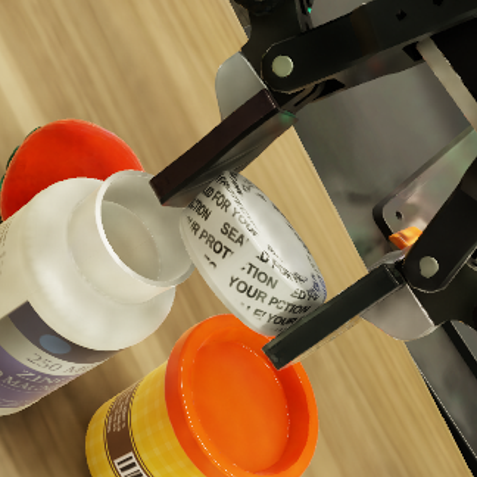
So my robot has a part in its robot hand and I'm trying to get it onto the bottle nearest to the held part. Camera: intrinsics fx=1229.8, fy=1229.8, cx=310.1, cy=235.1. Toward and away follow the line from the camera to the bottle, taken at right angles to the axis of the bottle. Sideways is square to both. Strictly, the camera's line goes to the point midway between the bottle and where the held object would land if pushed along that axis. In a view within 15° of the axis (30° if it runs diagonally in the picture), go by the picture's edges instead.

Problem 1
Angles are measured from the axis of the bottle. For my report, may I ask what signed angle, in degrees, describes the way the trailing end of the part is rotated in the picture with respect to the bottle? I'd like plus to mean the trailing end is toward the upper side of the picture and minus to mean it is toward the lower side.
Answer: +6°
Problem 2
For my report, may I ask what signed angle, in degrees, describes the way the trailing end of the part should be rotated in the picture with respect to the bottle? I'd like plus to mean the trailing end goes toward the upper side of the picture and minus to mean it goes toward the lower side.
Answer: -6°
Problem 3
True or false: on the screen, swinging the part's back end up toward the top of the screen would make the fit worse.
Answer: True
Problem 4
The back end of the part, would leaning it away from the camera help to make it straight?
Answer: No
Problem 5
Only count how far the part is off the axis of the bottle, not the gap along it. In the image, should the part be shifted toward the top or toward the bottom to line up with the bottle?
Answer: Toward the top
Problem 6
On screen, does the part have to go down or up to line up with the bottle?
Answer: Up
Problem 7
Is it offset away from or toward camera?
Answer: Away
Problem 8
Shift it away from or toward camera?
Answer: Toward
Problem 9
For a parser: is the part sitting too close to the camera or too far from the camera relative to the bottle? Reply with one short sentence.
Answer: It is too far from the camera.
